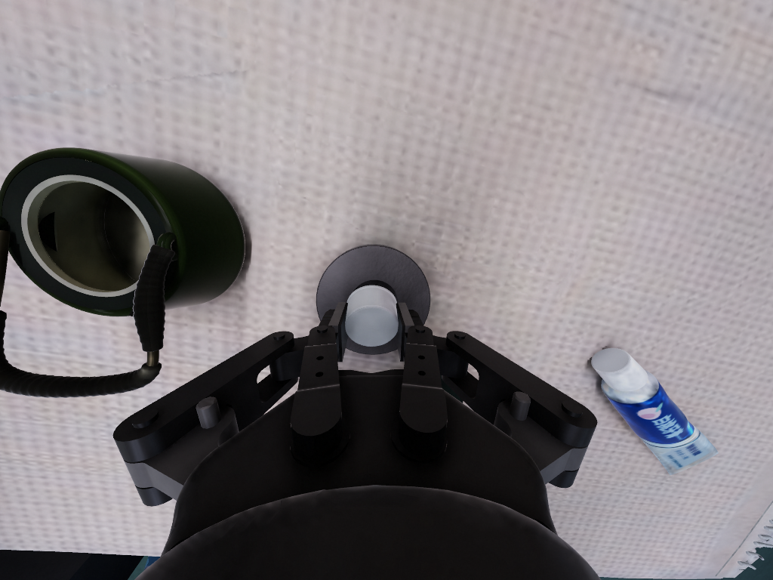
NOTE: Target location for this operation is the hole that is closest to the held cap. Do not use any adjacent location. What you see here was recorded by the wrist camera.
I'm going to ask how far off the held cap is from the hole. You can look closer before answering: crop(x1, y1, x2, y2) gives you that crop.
crop(310, 250, 410, 350)
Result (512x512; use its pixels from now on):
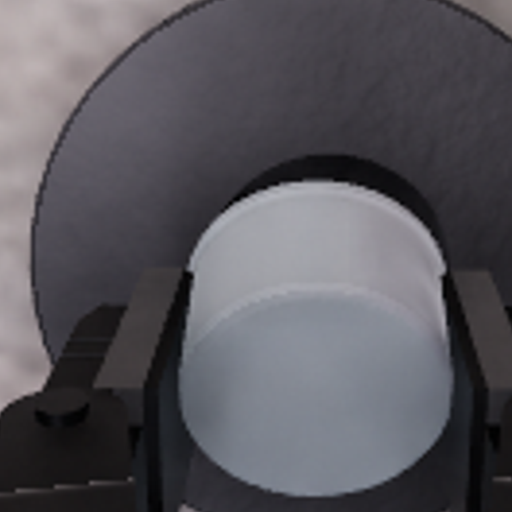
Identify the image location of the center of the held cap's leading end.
(317,291)
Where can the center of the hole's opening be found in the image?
(328,273)
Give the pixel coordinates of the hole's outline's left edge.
(206,280)
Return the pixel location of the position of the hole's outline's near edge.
(323,153)
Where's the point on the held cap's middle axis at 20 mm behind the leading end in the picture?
(316,392)
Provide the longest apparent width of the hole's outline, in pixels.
244 px
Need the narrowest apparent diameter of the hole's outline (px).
232 px
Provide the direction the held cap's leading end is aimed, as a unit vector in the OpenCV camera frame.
[-0.05, -0.53, 0.85]
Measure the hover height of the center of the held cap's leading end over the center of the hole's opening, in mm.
15 mm
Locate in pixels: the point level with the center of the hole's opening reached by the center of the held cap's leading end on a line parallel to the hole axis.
(316,260)
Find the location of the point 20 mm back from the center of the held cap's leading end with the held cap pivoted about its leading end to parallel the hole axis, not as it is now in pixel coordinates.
(319,345)
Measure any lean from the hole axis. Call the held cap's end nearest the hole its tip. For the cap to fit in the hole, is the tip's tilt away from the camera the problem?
No
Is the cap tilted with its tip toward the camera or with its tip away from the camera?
It's tilted 18° with its tip toward the camera.
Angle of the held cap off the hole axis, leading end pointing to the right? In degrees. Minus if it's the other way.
2
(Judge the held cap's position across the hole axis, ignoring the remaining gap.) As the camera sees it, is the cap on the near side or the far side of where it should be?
the near side
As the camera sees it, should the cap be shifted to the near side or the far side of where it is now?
the far side
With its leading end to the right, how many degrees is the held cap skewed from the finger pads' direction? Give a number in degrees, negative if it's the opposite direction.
0
